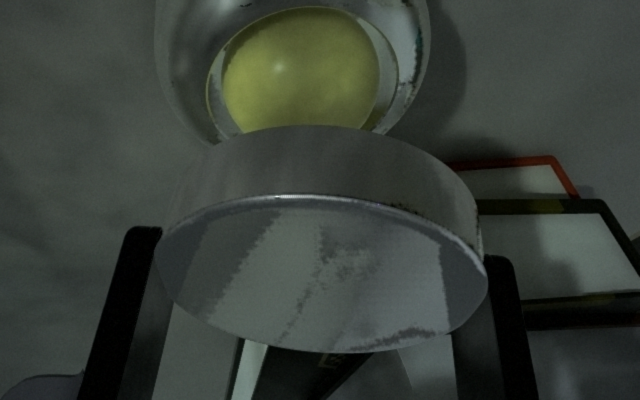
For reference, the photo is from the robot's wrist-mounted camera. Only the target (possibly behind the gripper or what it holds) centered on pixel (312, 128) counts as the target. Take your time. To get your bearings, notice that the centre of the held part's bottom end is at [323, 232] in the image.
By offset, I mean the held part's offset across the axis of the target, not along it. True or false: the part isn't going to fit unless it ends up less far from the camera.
True
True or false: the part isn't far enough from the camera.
False
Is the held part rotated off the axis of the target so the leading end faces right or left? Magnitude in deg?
14° right
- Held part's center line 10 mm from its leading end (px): [319, 274]
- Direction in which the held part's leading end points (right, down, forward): [0.07, -0.80, 0.60]
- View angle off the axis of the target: 45°
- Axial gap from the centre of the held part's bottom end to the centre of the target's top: 29 mm
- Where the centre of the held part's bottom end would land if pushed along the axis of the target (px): [302, 135]
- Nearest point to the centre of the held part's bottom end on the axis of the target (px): [335, 225]
